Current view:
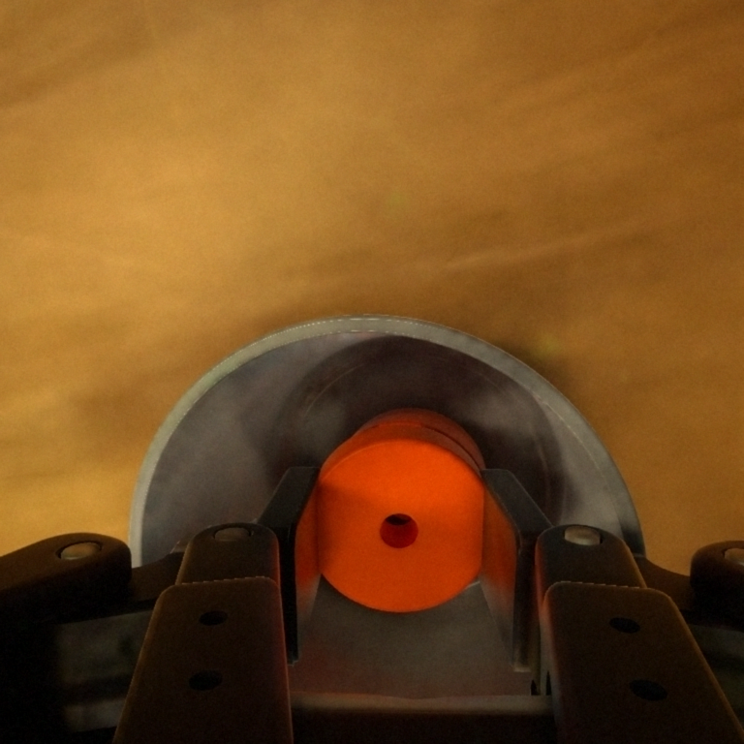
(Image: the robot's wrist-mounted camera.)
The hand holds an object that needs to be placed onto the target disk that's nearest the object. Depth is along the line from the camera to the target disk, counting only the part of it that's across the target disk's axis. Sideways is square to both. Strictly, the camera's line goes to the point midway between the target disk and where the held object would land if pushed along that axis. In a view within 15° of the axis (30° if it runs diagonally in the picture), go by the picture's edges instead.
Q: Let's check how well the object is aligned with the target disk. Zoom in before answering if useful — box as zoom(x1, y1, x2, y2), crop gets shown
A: zoom(250, 310, 590, 650)
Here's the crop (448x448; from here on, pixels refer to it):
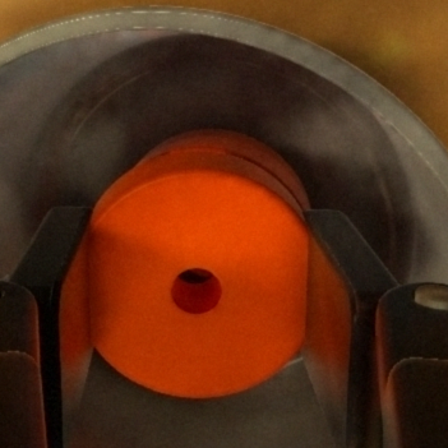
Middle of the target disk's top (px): [203, 256]
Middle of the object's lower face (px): [196, 259]
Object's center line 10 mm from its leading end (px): [198, 289]
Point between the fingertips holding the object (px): [196, 268]
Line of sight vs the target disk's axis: 21.4°
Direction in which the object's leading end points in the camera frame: [0.02, -0.22, 0.97]
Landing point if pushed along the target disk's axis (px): [202, 246]

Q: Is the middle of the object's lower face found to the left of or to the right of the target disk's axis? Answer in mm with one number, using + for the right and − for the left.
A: -0.8

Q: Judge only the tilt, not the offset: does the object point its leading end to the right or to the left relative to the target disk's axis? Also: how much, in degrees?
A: 11.1° left

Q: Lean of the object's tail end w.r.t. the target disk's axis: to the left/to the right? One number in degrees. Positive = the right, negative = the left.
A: +11.1

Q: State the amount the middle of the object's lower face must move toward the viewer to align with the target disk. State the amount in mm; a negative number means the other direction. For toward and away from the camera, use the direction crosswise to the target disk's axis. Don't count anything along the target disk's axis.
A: -1.5
